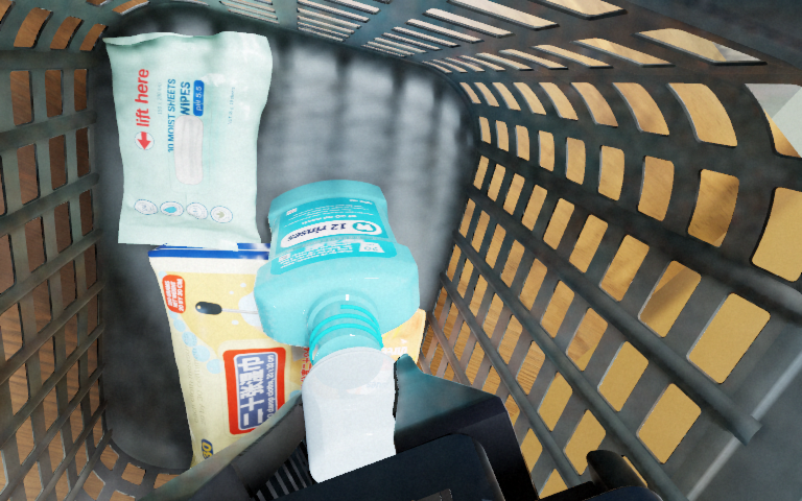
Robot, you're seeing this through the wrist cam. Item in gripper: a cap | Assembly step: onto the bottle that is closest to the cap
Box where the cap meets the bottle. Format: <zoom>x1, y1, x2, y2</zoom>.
<zoom>230, 300, 430, 500</zoom>
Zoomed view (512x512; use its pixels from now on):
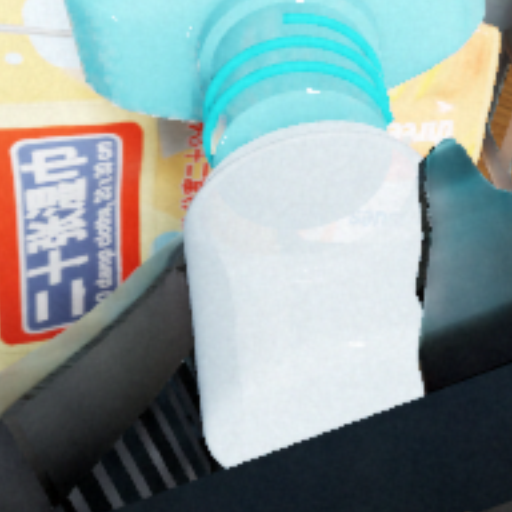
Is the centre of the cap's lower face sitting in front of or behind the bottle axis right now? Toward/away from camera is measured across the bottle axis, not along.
in front
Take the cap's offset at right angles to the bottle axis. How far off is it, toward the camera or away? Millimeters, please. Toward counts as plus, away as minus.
+3 mm
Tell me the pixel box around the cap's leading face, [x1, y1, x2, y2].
[198, 121, 415, 255]
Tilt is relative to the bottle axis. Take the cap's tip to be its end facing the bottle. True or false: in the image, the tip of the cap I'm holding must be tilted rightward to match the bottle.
True
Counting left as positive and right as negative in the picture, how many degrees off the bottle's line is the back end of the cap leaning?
-2°
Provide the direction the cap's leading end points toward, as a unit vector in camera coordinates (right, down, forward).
[-0.24, -0.62, 0.75]
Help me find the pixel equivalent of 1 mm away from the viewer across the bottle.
5.3
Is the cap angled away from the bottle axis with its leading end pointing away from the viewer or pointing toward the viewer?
toward
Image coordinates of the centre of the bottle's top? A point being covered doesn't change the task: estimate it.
[304, 166]
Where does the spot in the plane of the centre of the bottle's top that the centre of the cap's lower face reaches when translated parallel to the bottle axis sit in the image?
[303, 151]
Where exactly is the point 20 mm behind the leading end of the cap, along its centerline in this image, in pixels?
[333, 326]
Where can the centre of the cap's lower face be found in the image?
[309, 192]
